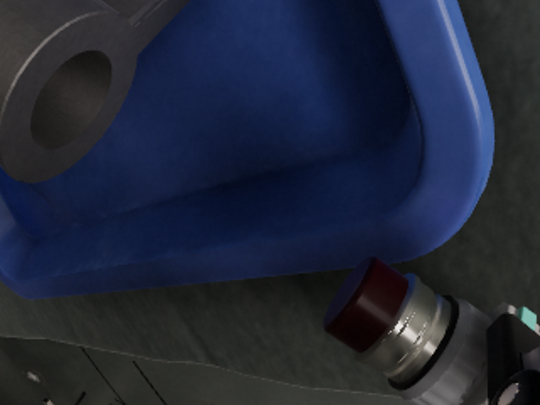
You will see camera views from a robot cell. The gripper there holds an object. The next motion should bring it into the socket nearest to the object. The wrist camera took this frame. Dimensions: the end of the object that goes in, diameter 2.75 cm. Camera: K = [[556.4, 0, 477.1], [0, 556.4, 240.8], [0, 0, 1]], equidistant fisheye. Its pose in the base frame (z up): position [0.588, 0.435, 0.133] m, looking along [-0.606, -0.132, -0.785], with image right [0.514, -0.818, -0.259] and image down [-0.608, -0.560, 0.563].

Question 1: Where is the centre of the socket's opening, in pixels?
[72, 100]
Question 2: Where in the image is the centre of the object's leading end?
[346, 290]
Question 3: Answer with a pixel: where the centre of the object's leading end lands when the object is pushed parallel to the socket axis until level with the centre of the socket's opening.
[77, 92]
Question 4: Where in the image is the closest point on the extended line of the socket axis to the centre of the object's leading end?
[340, 299]
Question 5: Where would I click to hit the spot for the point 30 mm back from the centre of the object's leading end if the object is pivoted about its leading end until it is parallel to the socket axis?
[454, 361]
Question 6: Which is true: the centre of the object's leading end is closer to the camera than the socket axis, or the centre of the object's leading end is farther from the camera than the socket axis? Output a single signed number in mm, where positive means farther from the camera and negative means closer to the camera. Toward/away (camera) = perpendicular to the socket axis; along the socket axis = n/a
-0.7
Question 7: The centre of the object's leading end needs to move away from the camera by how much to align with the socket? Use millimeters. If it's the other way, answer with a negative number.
0.7
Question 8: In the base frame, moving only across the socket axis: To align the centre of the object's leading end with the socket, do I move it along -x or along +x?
-x
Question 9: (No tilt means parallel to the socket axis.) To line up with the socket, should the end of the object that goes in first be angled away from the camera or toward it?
away
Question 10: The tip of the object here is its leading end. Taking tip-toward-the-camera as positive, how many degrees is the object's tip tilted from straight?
11.4 degrees
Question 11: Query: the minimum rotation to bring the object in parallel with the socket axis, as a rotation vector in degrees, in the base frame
[-7, 0, 9]
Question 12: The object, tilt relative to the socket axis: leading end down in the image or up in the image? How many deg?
Up, 0.3°
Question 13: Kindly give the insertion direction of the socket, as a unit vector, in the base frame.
[0.00, 1.00, 0.00]
